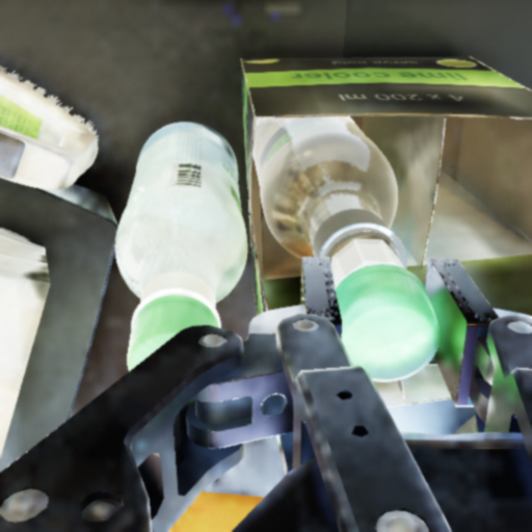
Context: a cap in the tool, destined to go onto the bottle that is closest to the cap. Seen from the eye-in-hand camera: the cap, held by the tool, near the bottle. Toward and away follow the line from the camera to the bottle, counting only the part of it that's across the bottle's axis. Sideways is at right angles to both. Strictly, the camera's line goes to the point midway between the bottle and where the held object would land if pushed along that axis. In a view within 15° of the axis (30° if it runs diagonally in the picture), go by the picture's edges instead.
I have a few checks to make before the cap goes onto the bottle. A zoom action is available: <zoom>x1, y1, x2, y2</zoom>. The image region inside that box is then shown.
<zoom>310, 220, 470, 380</zoom>
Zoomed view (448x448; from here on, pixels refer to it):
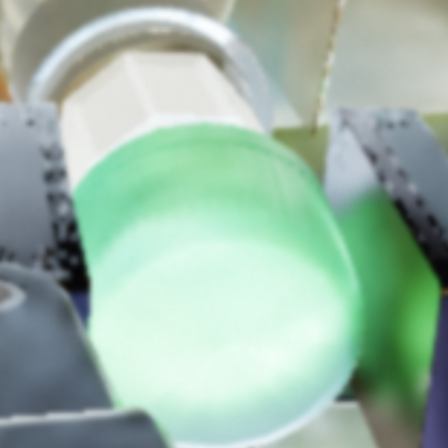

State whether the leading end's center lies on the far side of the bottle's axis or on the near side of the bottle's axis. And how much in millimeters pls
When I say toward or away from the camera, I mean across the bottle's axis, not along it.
far side, 2 mm

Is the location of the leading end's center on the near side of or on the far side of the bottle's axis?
far side

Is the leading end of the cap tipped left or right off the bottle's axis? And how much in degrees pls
right, 6°

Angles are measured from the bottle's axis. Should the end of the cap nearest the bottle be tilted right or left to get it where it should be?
left
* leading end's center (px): (193, 239)
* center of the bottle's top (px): (181, 205)
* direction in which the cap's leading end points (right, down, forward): [0.02, -0.49, 0.87]
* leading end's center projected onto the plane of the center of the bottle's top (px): (187, 225)
